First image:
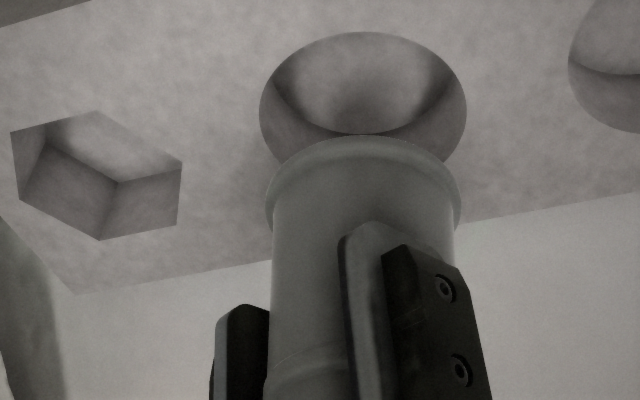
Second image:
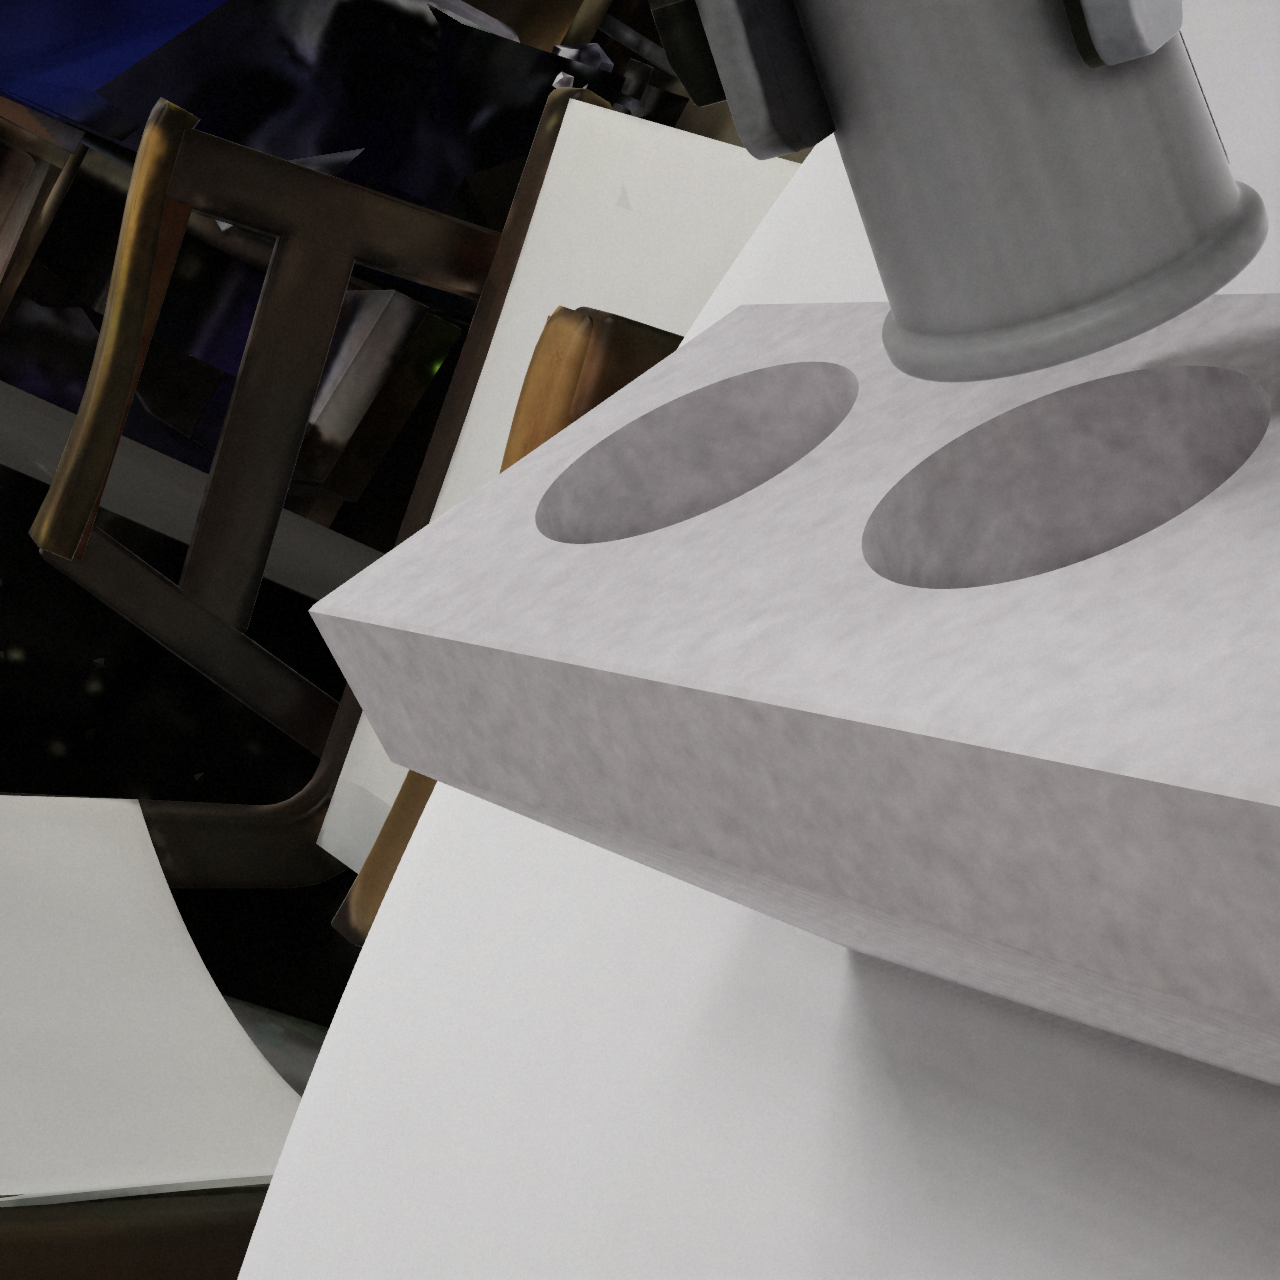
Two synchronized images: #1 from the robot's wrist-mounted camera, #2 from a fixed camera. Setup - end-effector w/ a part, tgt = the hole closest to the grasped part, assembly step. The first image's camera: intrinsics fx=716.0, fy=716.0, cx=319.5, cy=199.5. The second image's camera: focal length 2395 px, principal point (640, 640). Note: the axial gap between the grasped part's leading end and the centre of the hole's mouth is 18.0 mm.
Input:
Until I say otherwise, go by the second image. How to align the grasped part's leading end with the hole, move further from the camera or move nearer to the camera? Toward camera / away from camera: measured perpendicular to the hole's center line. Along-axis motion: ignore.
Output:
nearer
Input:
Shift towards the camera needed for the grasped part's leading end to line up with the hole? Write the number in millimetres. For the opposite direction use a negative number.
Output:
4.2
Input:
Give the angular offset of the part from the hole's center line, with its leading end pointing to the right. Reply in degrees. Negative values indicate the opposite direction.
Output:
-1
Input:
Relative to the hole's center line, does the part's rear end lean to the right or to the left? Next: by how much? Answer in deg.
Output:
1 deg right
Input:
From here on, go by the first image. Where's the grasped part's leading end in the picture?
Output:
(362, 204)
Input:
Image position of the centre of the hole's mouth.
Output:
(362, 121)
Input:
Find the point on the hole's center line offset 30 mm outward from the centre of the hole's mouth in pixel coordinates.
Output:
(362, 212)
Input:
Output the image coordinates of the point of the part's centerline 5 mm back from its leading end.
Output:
(362, 220)
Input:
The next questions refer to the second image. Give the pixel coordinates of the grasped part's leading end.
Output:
(1077, 294)
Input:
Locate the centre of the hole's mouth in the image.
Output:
(1060, 472)
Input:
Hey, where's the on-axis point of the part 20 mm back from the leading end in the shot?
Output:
(1019, 133)
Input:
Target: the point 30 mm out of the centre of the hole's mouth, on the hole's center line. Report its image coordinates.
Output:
(969, 241)
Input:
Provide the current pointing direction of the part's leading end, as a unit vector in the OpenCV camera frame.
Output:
[0.39, 0.83, 0.39]
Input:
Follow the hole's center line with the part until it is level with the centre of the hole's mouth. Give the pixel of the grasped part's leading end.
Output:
(1129, 430)
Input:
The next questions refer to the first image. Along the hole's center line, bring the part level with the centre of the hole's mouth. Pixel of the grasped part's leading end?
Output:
(362, 151)
